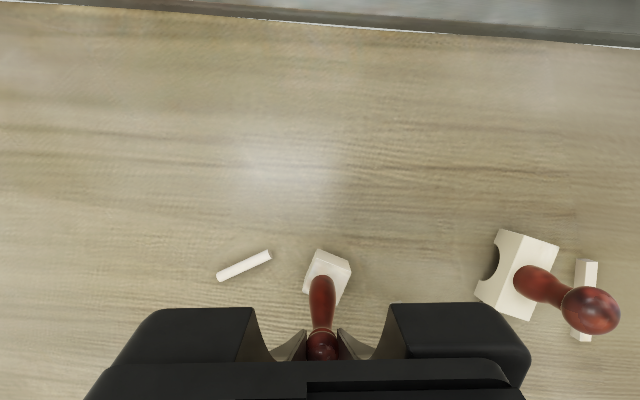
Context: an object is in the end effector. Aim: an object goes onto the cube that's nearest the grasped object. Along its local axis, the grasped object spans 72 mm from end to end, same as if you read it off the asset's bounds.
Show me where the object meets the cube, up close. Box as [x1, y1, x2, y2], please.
[280, 250, 400, 370]
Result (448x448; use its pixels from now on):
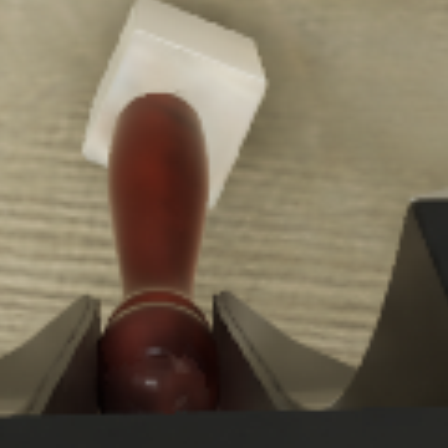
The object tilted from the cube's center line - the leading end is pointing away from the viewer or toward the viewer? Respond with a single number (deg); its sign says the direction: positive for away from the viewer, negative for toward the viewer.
-9
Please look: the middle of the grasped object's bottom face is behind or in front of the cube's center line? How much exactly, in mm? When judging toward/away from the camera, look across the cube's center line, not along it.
Behind, 0.4 mm
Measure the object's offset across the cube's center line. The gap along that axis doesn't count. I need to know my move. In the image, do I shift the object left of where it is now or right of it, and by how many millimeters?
Right of it, 3.3 mm
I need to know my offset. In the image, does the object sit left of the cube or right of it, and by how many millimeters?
Left of it, 3.3 mm
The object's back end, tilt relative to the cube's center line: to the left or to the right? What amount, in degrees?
0 degrees
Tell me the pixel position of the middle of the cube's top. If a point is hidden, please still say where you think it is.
[174, 121]
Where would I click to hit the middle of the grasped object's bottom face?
[158, 130]
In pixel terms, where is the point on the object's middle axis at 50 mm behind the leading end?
[159, 307]
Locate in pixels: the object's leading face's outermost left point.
[113, 131]
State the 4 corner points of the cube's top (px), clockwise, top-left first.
[135, 29], [269, 84], [213, 213], [80, 159]
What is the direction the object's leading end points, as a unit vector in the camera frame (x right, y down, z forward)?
[0.00, -0.23, 0.97]
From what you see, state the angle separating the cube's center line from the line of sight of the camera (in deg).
22 degrees
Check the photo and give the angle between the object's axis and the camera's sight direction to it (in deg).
31 degrees
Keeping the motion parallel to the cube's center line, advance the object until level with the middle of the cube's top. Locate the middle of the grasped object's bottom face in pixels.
[158, 124]
